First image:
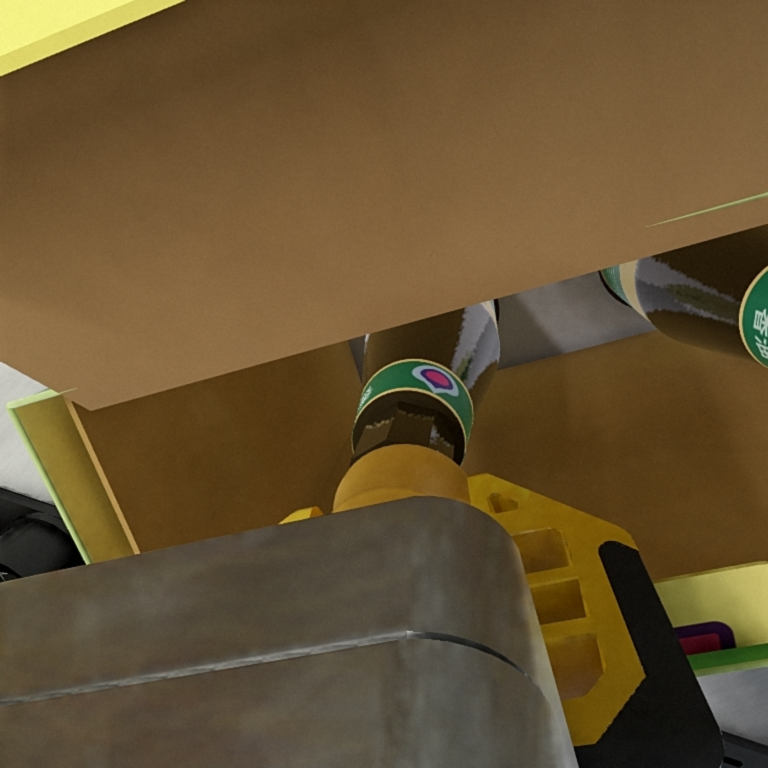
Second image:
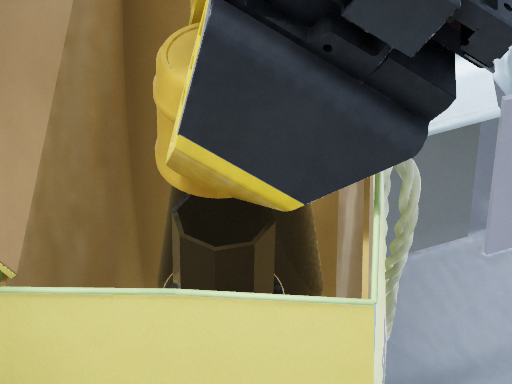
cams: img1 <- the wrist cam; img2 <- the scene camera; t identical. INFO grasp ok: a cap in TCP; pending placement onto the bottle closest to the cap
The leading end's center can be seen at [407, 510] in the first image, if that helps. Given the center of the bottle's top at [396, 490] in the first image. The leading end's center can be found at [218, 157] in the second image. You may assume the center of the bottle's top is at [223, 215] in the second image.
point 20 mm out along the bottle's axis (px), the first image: [386, 528]
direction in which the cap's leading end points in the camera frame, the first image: [0.12, -0.29, 0.95]
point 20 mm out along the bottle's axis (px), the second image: [223, 158]
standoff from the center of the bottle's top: 16.1 mm
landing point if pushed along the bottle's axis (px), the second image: [219, 202]
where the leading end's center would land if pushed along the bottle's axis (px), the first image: [413, 481]
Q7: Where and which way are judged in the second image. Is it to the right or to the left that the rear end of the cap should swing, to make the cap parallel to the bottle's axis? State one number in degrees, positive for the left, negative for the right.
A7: +1
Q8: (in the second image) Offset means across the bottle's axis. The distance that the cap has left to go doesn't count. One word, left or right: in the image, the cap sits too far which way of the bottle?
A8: left
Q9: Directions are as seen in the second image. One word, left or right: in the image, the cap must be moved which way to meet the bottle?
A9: right
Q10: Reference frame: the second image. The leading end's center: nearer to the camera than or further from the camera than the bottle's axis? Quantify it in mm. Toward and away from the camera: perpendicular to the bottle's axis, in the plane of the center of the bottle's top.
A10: further, 5.1 mm
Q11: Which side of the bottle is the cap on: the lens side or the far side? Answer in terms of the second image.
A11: the far side
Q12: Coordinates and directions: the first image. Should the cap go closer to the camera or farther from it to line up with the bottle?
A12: Farther
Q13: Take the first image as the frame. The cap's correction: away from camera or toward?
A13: Away from the camera.
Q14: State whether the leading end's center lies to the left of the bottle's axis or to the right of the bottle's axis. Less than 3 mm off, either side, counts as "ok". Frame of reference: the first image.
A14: right
